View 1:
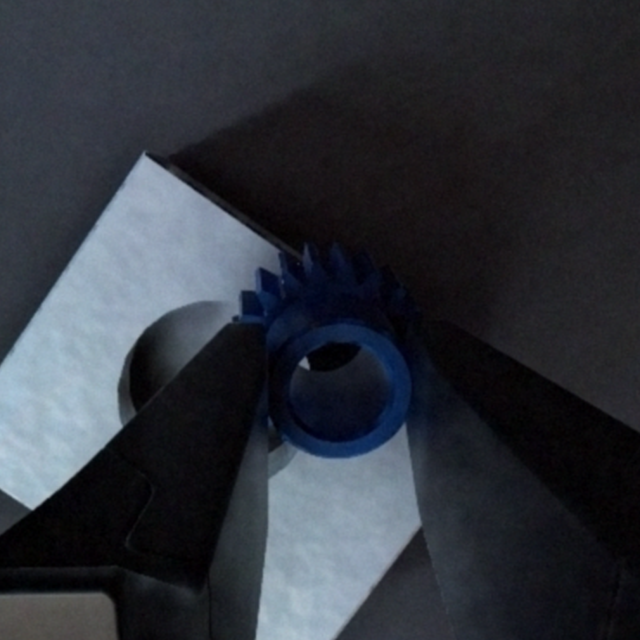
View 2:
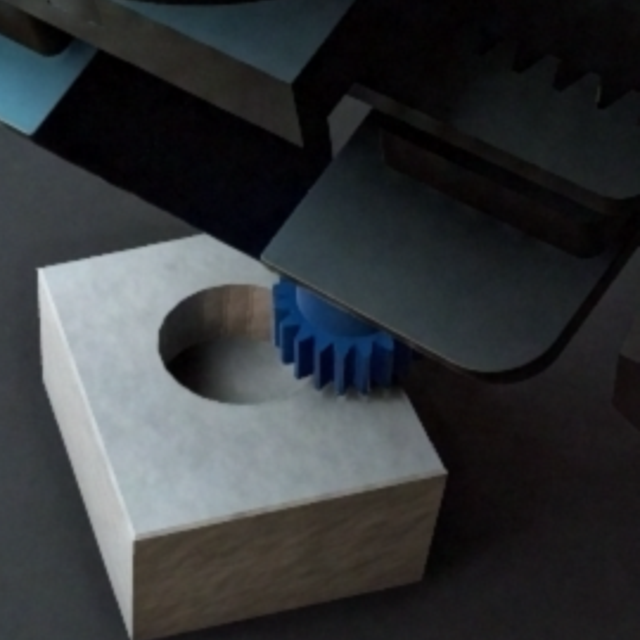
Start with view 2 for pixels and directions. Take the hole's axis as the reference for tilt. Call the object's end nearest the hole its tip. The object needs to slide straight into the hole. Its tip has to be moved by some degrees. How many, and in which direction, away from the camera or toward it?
9 degrees, toward the camera.

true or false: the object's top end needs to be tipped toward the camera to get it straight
false

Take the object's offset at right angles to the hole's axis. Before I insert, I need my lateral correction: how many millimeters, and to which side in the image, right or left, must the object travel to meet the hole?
15.9 mm, left

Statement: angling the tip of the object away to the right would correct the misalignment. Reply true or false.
false
